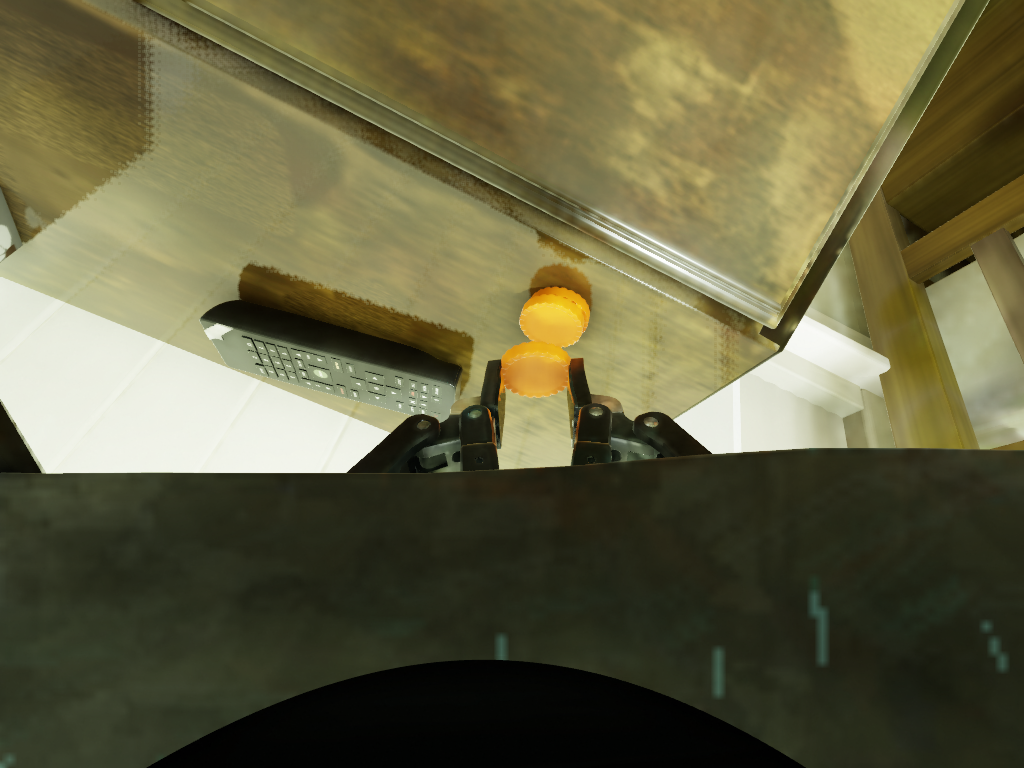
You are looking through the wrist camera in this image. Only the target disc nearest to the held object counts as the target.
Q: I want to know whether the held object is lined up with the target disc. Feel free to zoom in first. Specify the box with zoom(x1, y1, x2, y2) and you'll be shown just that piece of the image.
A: zoom(420, 230, 600, 410)
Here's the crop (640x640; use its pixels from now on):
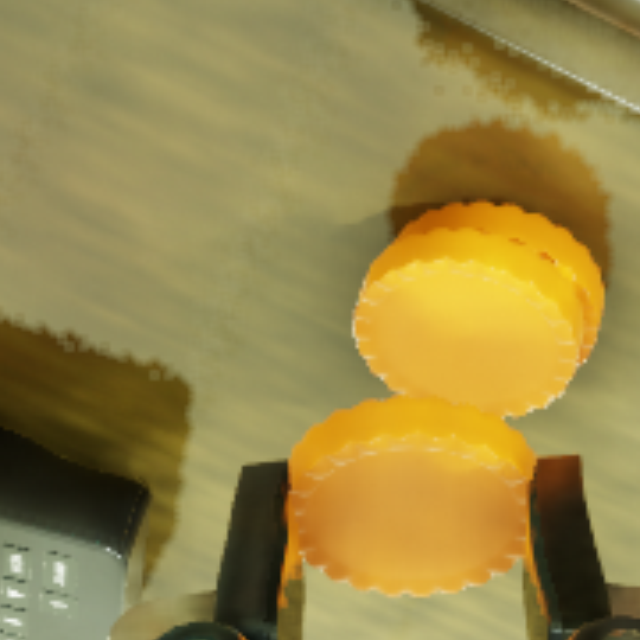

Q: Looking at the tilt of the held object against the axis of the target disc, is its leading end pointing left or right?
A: left

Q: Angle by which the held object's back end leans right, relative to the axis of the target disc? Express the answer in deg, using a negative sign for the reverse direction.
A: 12

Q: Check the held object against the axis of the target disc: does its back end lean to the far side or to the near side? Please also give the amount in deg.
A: near side, 4 degrees

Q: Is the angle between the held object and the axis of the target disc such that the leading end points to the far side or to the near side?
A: far side

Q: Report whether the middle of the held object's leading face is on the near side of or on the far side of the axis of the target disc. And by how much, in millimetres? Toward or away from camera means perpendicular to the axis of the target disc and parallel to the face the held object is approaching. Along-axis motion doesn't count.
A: near side, 7.5 mm

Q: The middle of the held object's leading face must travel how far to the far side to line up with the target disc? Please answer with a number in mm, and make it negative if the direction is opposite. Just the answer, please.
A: 7.5

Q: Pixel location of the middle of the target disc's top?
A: (463, 346)

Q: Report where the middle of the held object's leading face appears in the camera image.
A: (412, 479)

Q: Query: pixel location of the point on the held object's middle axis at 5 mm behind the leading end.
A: (412, 510)

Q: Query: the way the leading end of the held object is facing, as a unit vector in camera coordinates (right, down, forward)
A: [0.03, -0.79, 0.61]

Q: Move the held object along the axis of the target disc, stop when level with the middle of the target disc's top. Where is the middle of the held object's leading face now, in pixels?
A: (460, 306)
